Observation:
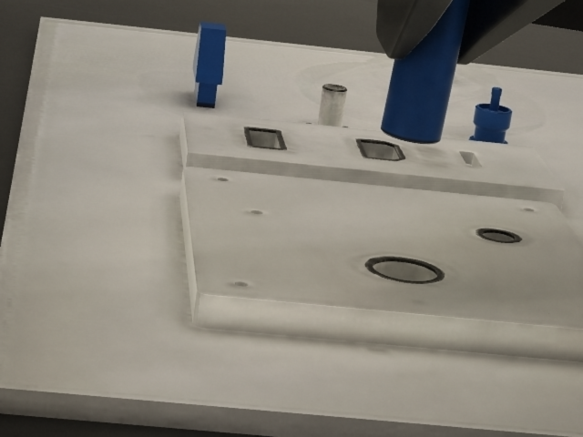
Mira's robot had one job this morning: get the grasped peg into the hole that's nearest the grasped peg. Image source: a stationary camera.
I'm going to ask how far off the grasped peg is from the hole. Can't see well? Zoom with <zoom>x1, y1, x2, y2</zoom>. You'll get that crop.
<zoom>223, 20, 583, 380</zoom>
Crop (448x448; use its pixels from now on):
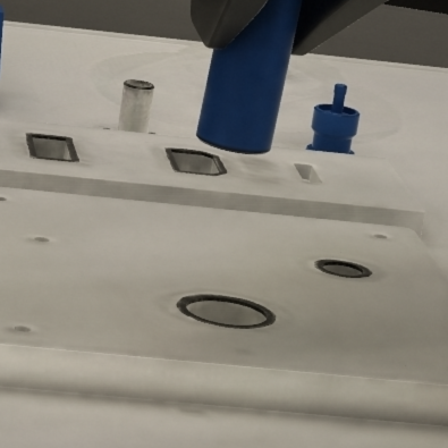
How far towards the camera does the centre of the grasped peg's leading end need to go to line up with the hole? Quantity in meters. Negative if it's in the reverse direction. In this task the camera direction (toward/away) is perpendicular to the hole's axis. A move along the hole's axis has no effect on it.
0.005
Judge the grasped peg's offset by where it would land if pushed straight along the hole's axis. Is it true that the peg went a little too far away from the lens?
Yes
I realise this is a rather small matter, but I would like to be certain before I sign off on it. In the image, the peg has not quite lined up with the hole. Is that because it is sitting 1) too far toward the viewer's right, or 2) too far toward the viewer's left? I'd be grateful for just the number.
2
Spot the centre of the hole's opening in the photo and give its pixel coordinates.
[226, 311]
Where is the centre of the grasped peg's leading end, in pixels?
[232, 144]
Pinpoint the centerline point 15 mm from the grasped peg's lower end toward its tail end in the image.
[247, 73]
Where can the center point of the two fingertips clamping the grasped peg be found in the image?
[242, 41]
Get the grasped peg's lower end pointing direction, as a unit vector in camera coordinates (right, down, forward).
[-0.18, 0.95, 0.27]
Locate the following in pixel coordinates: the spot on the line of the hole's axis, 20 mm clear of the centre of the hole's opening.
[240, 219]
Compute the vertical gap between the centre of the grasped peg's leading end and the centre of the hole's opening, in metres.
0.034
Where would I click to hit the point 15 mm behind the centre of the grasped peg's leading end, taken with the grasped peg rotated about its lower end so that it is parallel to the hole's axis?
[243, 73]
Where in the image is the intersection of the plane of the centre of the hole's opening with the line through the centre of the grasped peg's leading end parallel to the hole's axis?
[209, 301]
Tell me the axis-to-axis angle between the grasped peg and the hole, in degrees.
3
